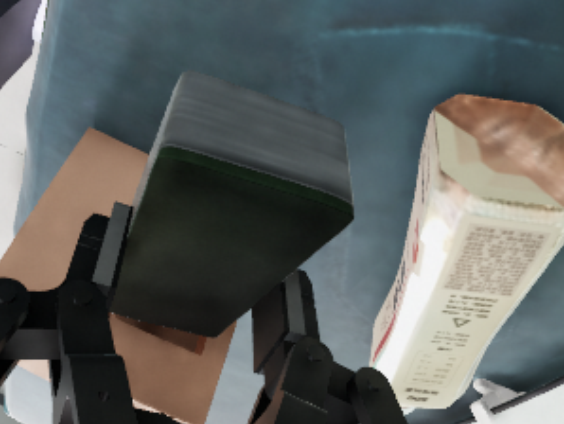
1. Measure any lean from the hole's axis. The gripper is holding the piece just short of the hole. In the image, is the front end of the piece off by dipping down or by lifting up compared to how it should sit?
up
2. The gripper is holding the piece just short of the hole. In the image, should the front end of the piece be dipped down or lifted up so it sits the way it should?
down
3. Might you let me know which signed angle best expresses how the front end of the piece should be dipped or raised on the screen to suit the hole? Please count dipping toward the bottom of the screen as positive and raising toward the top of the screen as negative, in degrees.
+7°
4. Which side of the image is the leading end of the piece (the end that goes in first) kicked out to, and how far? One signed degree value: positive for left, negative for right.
-4°
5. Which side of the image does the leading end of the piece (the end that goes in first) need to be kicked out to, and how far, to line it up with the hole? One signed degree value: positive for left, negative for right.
4°
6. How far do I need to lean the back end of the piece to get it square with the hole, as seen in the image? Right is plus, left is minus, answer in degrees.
4°
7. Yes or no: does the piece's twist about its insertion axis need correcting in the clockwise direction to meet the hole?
Yes
